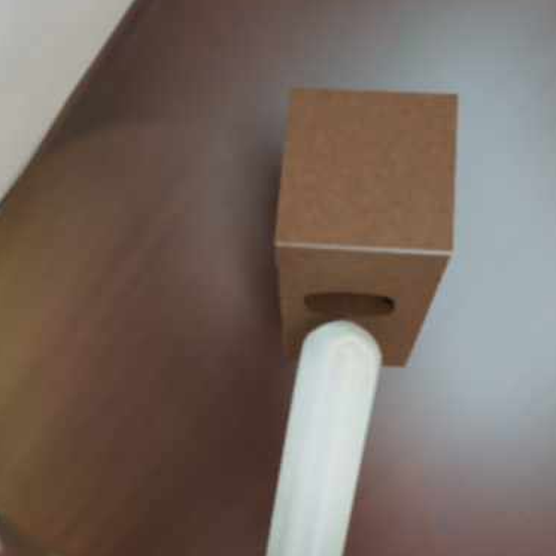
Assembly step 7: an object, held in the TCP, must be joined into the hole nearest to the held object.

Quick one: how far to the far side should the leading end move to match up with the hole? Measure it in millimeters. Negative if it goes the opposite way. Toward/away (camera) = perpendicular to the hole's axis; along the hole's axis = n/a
2.8
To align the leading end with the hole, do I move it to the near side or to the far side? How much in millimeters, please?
far side, 2.8 mm
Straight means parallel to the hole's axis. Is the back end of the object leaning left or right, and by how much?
Left, 6°
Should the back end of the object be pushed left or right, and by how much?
Right, 6°
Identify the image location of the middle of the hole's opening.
(349, 304)
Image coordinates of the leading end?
(347, 324)
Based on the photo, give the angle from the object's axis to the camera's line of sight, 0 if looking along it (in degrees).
64°
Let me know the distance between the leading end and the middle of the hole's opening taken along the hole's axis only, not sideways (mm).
6.0 mm
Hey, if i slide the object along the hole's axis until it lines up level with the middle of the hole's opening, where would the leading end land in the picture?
(349, 299)
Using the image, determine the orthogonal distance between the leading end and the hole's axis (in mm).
2.8 mm
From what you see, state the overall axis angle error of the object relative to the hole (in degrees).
6°
